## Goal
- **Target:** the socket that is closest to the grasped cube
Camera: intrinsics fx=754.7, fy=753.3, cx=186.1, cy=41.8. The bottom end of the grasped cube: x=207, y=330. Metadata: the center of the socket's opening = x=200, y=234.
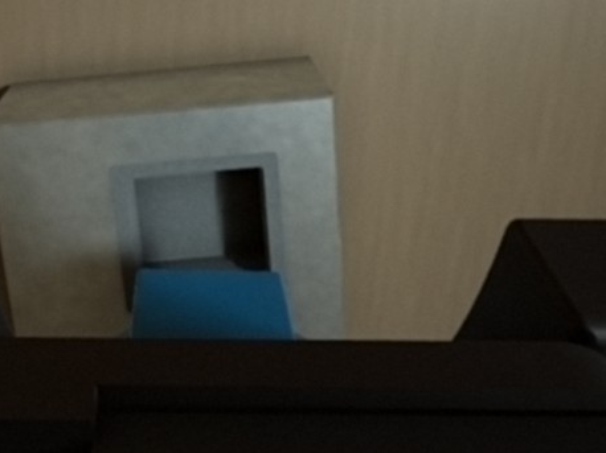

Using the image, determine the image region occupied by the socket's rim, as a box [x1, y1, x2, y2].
[124, 166, 272, 300]
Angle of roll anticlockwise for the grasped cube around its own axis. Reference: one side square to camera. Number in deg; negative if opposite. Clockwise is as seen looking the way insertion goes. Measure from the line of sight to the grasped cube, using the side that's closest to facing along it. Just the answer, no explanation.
-4
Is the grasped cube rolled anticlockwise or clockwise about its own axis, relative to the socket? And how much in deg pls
7 degrees clockwise
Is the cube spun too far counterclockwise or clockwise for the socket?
Clockwise
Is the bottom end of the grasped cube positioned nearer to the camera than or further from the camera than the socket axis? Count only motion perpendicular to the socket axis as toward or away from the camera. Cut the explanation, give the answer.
Further
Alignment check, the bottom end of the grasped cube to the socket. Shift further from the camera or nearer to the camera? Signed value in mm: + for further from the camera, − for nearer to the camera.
-9.2
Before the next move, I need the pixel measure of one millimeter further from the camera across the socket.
3.8
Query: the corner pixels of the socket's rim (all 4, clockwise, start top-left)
x=124, y=178, x=263, y=166, x=272, y=288, x=139, y=300
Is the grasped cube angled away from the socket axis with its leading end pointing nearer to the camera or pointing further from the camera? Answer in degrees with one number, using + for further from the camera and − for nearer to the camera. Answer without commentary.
-1
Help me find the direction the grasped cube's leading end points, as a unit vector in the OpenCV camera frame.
[0.00, -0.25, 0.97]
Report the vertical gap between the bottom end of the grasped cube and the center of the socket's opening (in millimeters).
24.4
